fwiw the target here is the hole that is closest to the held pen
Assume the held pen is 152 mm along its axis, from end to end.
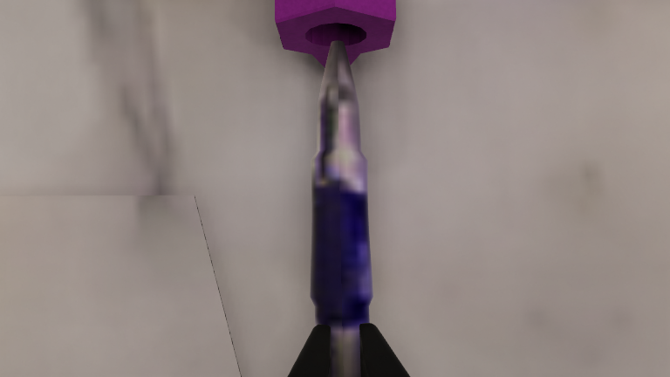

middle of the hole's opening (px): (335, 36)
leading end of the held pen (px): (337, 42)
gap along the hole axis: 0.7 mm
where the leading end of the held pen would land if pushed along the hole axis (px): (337, 39)
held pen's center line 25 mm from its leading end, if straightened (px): (338, 155)
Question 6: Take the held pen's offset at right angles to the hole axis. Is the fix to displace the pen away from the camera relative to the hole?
No
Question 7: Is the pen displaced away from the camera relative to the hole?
Yes
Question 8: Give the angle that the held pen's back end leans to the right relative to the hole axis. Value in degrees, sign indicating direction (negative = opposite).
1
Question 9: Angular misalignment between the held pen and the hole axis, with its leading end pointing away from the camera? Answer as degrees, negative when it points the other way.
-1
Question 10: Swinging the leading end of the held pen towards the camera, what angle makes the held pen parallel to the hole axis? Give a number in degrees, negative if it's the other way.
-1
